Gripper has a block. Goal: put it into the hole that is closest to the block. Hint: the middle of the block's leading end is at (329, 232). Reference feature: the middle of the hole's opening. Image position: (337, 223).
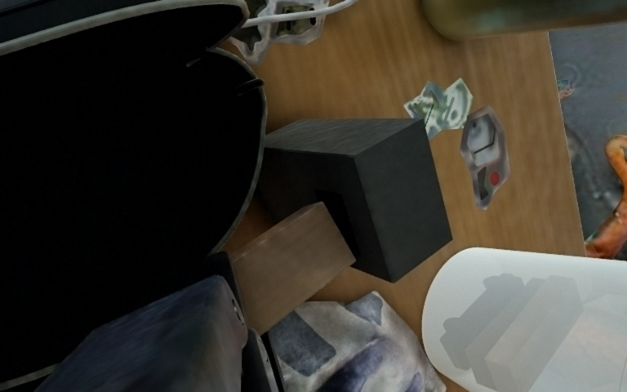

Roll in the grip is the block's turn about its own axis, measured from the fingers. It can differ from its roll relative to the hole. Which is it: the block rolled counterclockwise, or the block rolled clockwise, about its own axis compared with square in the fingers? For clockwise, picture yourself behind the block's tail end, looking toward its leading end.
counterclockwise

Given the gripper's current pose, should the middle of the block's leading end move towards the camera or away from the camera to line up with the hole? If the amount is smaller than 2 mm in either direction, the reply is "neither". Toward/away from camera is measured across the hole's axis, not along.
away

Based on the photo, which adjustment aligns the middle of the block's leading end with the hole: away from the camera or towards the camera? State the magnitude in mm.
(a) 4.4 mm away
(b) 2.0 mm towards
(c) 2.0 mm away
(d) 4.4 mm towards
a

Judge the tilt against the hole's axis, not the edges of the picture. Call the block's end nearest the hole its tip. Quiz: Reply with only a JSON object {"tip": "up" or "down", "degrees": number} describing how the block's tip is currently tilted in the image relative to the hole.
{"tip": "up", "degrees": 3}

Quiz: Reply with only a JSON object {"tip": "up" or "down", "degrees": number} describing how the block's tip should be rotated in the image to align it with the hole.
{"tip": "down", "degrees": 3}

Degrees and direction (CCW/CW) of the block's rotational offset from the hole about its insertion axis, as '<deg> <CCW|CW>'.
16 CCW

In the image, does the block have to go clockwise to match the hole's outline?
Yes.

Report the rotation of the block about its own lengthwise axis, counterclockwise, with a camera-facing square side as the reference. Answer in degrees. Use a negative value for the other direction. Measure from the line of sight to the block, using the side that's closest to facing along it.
-13
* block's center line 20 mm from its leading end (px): (287, 262)
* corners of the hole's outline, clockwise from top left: (313, 188), (341, 193), (362, 259), (334, 249)
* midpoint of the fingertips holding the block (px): (217, 306)
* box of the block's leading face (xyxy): [304, 200, 357, 261]
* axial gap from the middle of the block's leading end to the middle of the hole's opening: 6.9 mm
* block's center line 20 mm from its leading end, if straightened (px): (285, 260)
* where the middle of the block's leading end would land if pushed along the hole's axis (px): (344, 223)
